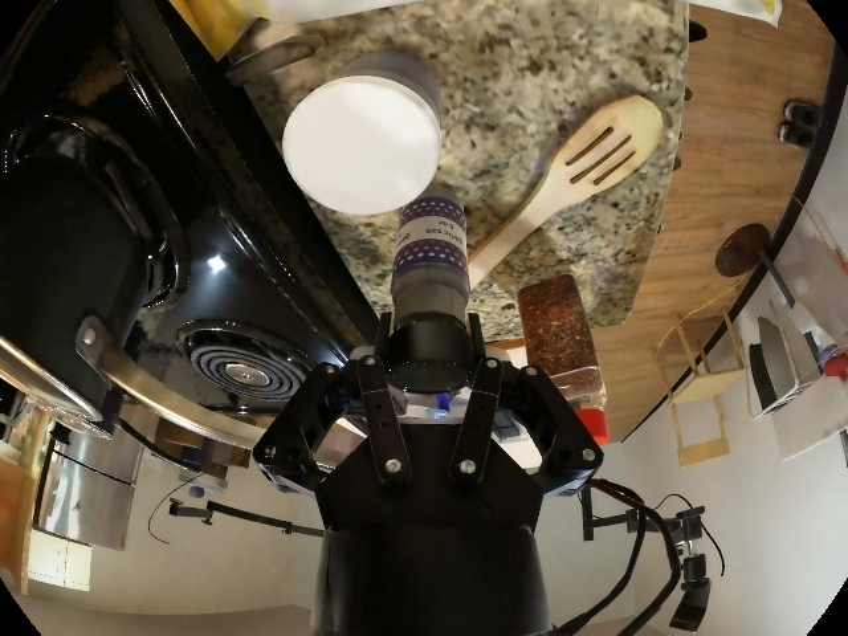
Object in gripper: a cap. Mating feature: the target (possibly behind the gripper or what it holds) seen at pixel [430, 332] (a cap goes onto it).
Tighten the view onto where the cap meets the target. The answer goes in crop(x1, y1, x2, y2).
crop(370, 290, 510, 430)
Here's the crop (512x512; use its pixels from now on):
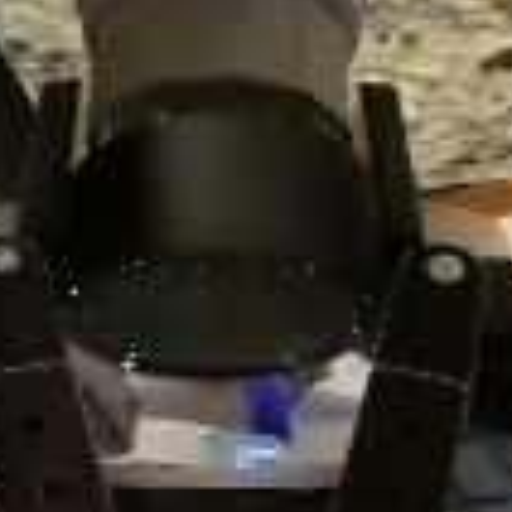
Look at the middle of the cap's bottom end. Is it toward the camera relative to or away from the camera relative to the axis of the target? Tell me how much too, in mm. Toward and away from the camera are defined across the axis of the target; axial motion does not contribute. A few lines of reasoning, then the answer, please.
Leading end at x=223, y=193, target at x=220, y=154
Gap along the axis ≈ 5.8 mm
Pushed straight on, it lands at x=224, y=160
Its miss has a component of 5.8 px away from the camera
Scale that way ≈ 3.74 px/mm
Offset = 5.8 / 3.74 = 1.6 mm
Answer: 1.6 mm away
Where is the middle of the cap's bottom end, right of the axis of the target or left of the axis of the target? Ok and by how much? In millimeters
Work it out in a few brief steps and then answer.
Leading end at x=223, y=193, target at x=220, y=154
Gap along the axis ≈ 5.8 mm
Pushed straight on, it lands at x=224, y=160
Its miss has a component of 3.8 px right
Scale that way ≈ 6.86 px/mm
Offset = 3.8 / 6.86 = 0.6 mm
Answer: 0.6 mm right
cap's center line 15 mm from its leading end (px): x=221, y=288
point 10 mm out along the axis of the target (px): x=218, y=213
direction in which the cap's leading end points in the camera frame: [0.03, -0.83, 0.56]
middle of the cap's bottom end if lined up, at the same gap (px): x=219, y=188
